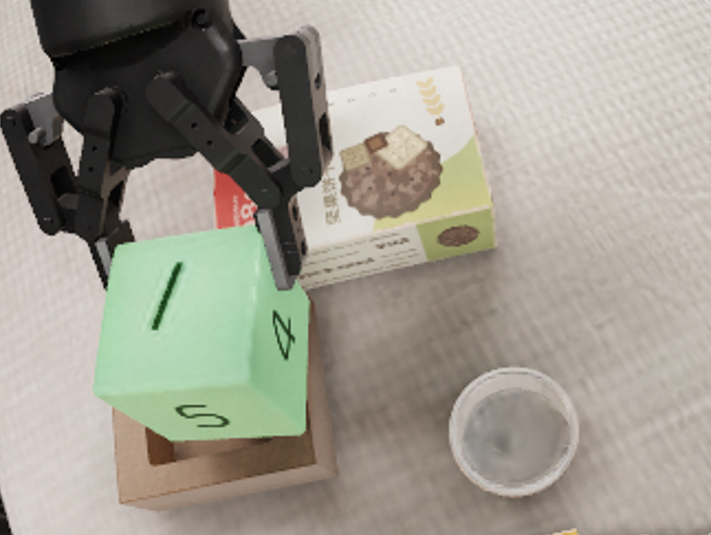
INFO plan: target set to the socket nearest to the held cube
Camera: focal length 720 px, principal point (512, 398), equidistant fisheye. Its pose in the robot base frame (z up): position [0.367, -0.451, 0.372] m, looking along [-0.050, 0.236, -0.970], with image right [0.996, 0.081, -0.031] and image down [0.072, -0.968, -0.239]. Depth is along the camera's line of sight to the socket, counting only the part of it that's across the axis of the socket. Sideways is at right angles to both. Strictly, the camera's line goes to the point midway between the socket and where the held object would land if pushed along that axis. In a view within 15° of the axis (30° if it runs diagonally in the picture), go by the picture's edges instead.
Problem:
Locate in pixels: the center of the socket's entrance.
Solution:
(201, 388)

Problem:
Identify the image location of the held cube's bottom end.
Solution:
(238, 369)

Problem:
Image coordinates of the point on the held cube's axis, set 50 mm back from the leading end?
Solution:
(193, 326)

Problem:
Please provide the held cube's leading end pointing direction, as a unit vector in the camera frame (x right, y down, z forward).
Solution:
[0.05, 0.32, 0.95]

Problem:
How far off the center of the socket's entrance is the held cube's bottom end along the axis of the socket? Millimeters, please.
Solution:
23 mm

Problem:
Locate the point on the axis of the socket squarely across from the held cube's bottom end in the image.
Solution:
(181, 376)

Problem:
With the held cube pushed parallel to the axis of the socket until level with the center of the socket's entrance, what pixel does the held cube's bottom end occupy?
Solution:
(256, 381)

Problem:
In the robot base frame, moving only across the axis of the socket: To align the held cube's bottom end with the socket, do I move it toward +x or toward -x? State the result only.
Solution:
-x

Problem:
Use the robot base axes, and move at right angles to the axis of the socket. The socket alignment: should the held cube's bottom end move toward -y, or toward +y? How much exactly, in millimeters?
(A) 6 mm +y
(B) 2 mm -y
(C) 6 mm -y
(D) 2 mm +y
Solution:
C

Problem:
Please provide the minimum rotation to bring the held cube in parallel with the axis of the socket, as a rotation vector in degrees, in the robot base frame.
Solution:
[5, 1, 0]

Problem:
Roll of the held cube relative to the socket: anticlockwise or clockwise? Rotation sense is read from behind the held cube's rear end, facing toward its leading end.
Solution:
clockwise

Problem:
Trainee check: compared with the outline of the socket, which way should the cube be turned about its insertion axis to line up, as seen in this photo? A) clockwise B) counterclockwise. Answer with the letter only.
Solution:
B

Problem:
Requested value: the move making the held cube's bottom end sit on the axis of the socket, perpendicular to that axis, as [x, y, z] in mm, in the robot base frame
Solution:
[-30.6, -5.8, 0.0]

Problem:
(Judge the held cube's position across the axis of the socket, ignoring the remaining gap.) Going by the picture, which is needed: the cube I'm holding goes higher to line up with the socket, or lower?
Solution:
lower

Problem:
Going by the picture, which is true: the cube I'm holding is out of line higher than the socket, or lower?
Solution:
higher

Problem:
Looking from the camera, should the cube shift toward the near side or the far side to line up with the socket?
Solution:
Far side
